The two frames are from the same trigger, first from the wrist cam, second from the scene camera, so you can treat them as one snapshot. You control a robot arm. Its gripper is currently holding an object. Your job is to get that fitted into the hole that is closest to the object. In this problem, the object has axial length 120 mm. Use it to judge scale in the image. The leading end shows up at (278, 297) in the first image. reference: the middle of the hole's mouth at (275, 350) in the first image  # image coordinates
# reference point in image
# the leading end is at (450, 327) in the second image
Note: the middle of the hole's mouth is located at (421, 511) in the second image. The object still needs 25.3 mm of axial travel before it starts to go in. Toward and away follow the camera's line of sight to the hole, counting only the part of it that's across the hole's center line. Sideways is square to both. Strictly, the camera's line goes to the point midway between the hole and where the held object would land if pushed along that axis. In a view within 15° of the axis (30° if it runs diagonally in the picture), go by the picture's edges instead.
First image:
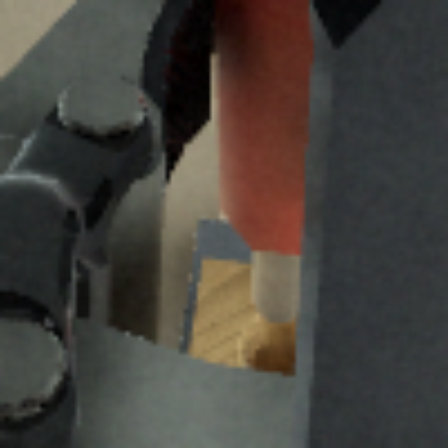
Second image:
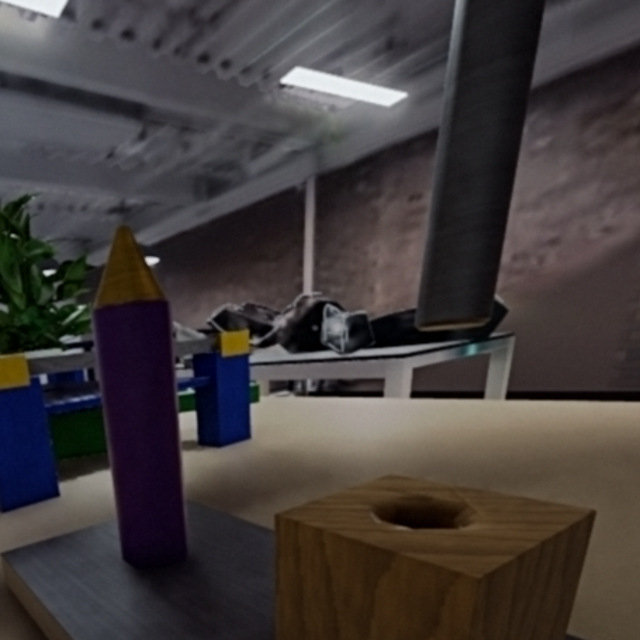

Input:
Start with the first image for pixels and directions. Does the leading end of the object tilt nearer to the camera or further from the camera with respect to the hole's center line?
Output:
further

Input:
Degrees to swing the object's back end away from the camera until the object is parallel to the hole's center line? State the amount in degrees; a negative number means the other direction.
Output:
5

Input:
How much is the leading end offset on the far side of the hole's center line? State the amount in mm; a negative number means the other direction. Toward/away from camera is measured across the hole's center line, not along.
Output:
-2.8

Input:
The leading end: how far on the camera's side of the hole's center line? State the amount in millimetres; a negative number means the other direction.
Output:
2.8

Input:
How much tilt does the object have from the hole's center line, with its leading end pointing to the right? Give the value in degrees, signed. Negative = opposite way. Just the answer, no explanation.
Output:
0
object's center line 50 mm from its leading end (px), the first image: (285, 162)
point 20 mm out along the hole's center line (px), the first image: (277, 296)
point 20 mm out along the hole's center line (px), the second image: (437, 371)
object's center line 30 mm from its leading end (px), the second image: (493, 43)
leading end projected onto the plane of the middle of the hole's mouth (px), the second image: (429, 506)
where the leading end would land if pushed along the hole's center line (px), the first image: (276, 367)

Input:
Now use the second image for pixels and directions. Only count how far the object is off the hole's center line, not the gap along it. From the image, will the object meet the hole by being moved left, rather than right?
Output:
Yes

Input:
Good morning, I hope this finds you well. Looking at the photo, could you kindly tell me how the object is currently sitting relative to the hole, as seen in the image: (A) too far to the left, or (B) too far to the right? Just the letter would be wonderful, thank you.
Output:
B
